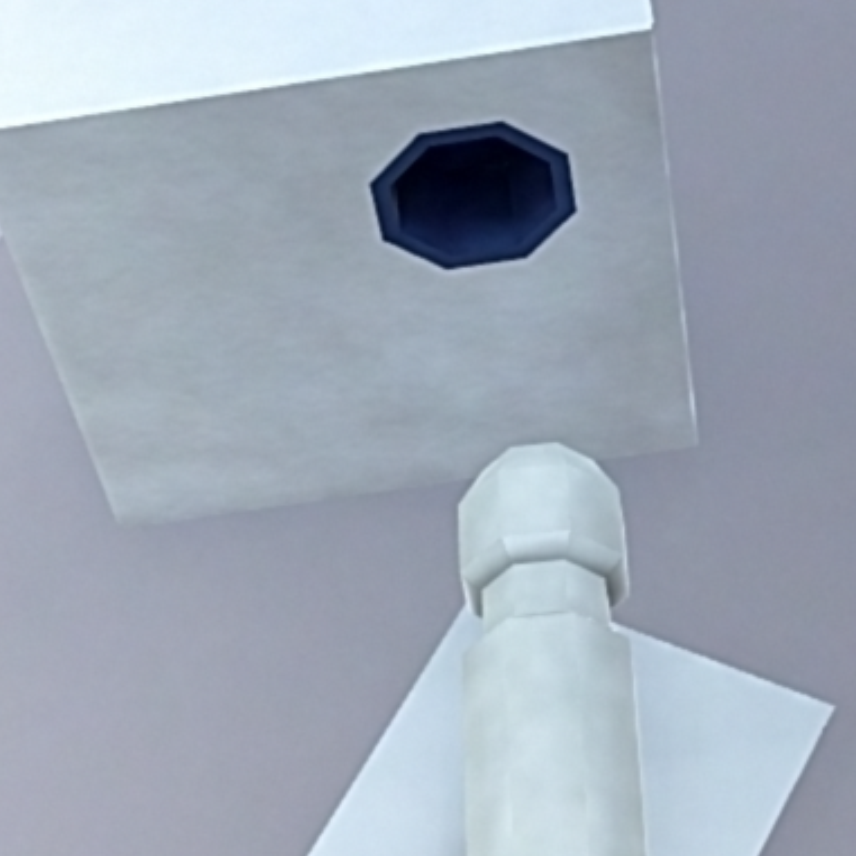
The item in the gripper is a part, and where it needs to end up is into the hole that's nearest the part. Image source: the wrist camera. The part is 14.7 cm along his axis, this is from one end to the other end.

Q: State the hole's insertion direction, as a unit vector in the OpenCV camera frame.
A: [-0.08, -0.78, 0.62]
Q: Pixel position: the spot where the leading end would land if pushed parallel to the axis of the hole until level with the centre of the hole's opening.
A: [501, 153]
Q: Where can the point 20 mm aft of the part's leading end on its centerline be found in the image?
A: [550, 692]
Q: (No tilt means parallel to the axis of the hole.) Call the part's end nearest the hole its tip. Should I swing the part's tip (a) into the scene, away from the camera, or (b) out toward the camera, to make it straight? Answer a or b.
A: b
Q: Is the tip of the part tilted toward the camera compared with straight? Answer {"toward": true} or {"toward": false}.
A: {"toward": false}
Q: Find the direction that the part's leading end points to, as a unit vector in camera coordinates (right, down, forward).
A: [-0.02, -0.77, 0.64]
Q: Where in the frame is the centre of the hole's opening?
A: [474, 197]
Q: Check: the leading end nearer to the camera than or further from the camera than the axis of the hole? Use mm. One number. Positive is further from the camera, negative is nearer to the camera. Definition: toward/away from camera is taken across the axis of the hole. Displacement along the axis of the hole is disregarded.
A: -4.9
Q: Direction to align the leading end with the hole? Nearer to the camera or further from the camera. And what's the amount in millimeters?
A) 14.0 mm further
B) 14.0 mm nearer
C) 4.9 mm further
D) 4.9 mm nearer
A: C
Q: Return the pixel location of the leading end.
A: [539, 477]
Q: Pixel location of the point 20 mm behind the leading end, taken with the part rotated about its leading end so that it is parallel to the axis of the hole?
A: [565, 695]
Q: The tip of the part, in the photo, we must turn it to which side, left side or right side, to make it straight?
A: left
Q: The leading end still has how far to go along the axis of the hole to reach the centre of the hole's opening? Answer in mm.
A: 34.7 mm
